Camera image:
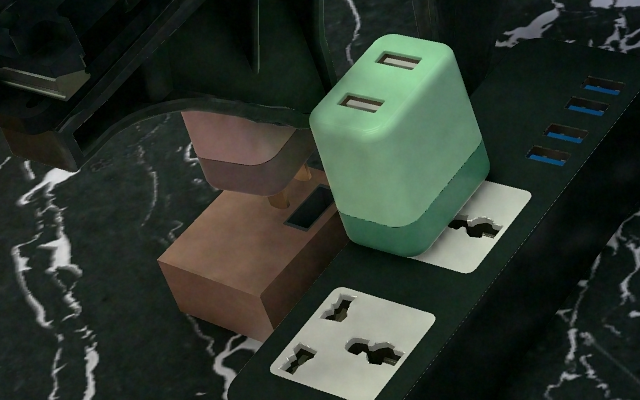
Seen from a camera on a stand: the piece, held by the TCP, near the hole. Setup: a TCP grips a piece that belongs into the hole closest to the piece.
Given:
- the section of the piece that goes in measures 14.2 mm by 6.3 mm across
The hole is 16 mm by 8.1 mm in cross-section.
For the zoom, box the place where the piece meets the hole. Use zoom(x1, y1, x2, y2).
zoom(210, 100, 390, 280)
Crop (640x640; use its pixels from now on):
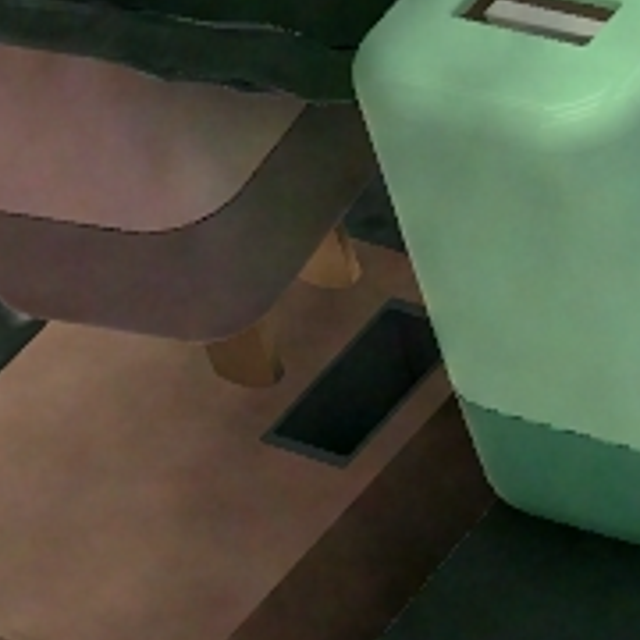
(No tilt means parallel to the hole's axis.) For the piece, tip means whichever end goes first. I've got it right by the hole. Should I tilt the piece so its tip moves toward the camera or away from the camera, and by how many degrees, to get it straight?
Tip away from the camera, 2°
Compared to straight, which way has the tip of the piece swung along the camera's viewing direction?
Toward the camera
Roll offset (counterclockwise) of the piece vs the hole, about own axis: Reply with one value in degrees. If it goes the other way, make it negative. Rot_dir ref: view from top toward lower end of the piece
+8
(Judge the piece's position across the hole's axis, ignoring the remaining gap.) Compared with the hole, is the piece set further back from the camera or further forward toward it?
Further back
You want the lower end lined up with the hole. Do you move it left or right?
Right
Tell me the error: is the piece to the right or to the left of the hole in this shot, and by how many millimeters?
To the left, 4.4 millimeters
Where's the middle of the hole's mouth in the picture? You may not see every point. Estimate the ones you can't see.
x=368, y=381
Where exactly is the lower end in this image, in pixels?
x=291, y=332
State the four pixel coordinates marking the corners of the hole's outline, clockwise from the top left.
x=388, y=307, x=464, y=330, x=347, y=458, x=271, y=433
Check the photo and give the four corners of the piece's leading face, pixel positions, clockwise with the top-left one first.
x=302, y=271, x=366, y=281, x=280, y=394, x=217, y=383
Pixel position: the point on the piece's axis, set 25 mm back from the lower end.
x=205, y=95
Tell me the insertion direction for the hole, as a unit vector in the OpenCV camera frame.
[0.27, 0.73, 0.63]
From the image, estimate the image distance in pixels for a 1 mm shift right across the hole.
12.3
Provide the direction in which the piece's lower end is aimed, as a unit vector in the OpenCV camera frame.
[0.27, 0.75, 0.60]
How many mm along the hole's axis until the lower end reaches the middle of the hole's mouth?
3.0 mm
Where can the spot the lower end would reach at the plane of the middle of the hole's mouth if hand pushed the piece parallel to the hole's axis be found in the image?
x=302, y=358
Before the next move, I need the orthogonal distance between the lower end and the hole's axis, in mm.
7.3 mm
